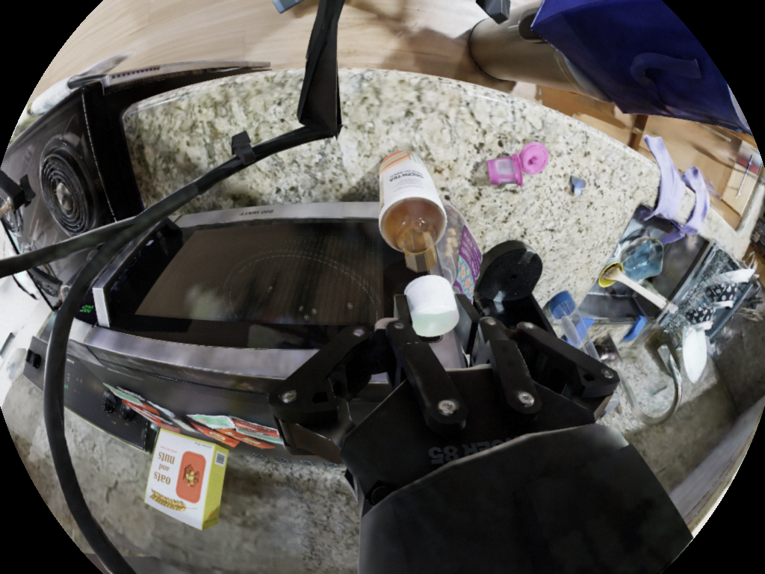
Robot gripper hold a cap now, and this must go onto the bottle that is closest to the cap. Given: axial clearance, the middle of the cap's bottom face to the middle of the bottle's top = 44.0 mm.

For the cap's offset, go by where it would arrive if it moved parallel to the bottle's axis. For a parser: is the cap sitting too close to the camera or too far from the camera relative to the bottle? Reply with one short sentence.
It is too close to the camera.
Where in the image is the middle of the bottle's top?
(421, 260)
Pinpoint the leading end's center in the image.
(427, 292)
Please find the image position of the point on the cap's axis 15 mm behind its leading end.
(430, 310)
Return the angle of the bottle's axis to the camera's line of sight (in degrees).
38 deg
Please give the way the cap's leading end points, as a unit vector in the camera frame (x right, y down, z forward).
[-0.01, -0.73, 0.69]
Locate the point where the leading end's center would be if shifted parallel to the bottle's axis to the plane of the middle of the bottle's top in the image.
(419, 251)
